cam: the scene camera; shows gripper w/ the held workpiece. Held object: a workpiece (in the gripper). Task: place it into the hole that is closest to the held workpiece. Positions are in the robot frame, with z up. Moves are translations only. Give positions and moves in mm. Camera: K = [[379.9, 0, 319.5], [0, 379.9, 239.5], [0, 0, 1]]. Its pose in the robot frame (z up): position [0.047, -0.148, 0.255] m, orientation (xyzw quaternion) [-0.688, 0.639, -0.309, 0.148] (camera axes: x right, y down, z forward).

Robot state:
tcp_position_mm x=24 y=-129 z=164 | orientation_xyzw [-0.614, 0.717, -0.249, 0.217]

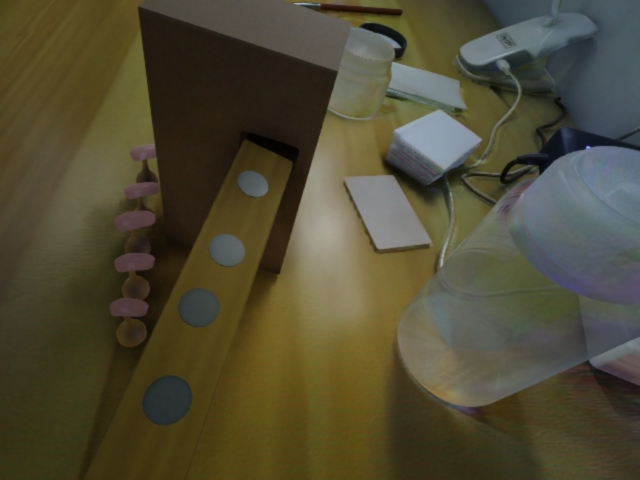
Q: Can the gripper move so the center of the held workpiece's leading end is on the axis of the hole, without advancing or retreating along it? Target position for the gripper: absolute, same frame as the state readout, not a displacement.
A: x=24 y=-129 z=162

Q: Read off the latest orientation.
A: [-0.614, 0.717, -0.249, 0.217]
